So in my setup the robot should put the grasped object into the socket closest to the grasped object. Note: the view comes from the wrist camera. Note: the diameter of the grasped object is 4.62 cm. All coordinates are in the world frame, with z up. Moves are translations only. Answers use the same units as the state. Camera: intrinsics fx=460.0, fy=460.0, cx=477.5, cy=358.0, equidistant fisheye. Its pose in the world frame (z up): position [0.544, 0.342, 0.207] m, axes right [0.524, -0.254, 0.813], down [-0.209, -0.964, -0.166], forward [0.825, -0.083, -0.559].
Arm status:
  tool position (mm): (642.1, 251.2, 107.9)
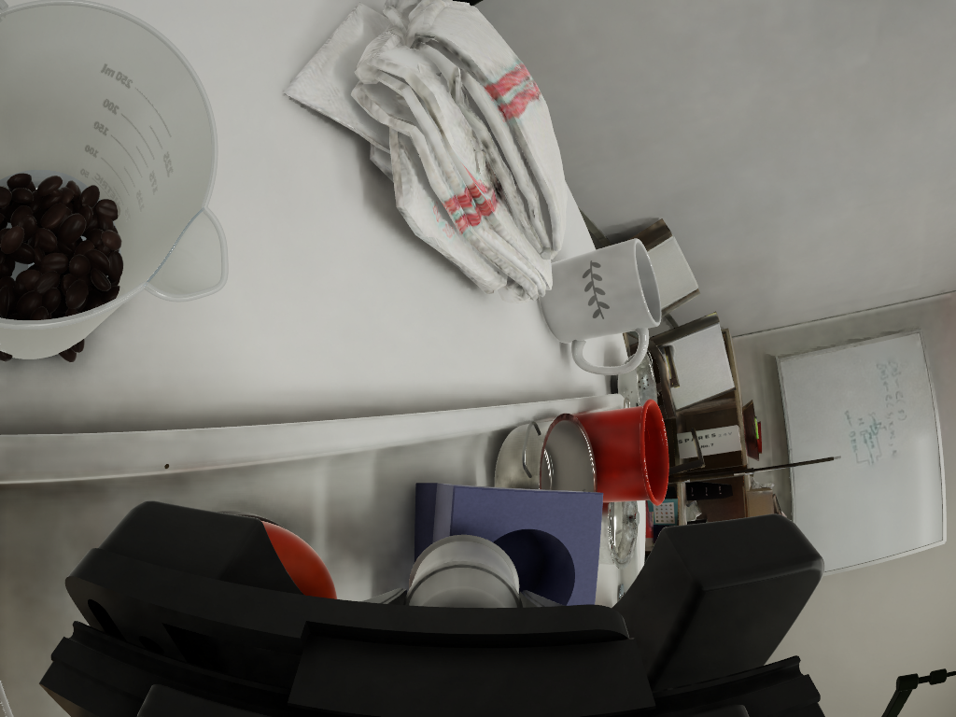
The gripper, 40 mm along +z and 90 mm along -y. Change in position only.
(0.0, -90.0, 40.0)
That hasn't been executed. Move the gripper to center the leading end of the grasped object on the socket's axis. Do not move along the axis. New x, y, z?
(662.4, 239.8, 127.0)
